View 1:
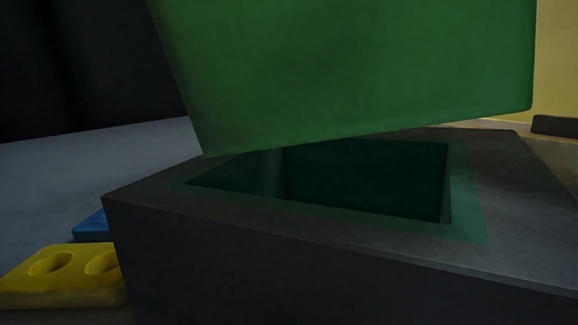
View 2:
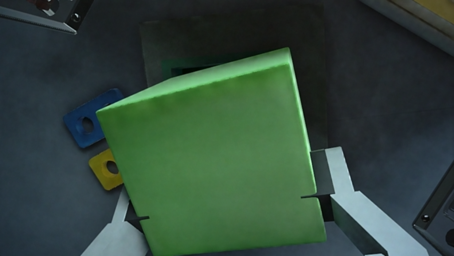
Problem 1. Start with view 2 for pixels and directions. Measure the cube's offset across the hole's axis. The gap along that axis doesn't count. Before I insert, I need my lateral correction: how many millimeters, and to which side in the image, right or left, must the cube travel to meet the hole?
5.8 mm, left
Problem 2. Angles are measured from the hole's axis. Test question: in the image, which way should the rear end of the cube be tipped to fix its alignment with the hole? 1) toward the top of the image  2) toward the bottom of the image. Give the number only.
1
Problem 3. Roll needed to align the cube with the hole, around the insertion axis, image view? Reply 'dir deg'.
cw 9
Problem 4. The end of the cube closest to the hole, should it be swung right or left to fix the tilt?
It should be swung left.
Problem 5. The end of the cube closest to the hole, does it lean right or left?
It leans right.
